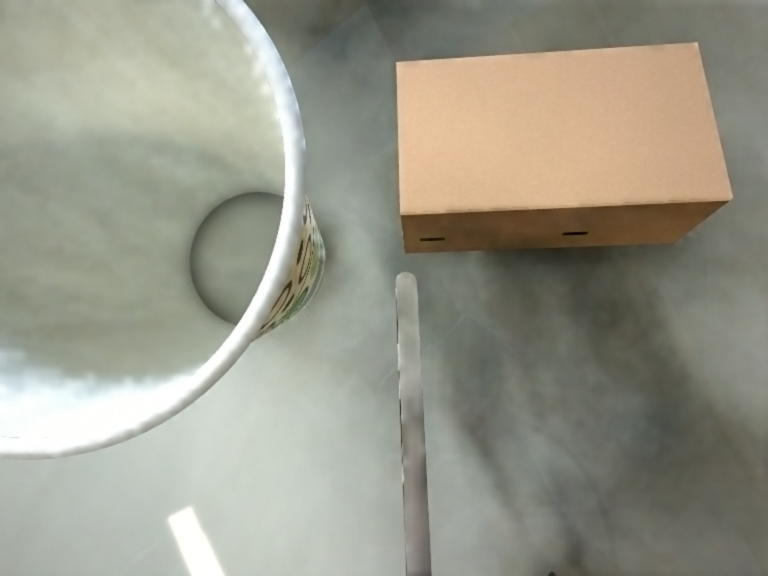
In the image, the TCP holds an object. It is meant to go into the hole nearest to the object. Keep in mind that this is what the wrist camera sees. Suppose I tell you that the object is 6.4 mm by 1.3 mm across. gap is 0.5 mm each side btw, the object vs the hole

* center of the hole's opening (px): (432, 239)
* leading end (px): (405, 272)
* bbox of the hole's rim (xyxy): [419, 237, 445, 241]
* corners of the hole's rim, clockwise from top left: (419, 238), (445, 237), (444, 240), (419, 241)
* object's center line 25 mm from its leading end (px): (409, 357)
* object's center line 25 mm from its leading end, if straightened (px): (408, 357)
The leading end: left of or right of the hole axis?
left
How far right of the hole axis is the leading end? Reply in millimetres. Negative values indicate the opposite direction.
-8
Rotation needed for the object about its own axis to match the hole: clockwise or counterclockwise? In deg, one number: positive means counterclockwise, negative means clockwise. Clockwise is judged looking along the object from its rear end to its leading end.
17
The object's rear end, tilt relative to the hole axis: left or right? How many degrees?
1° right
